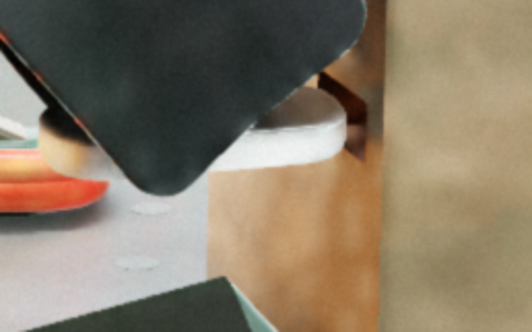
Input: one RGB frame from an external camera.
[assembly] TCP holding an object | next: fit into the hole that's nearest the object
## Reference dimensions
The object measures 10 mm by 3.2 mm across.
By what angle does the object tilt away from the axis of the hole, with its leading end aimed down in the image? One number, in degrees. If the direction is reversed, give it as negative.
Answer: -1
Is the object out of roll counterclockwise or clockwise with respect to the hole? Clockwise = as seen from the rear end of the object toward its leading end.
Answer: Clockwise
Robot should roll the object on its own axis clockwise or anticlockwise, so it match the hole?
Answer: anticlockwise
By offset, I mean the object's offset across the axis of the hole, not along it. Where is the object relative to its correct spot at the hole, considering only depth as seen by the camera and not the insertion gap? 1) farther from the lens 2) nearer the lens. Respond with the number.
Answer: 2
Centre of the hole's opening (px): [341, 115]
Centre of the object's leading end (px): [339, 118]
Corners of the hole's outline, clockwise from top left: [318, 66], [367, 103], [365, 165], [316, 126]
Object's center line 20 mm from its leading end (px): [92, 139]
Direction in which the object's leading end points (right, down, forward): [0.94, -0.08, 0.34]
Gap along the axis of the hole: 2.0 mm
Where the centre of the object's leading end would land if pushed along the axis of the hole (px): [362, 116]
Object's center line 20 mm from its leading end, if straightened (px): [92, 136]
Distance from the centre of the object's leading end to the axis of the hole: 5.2 mm
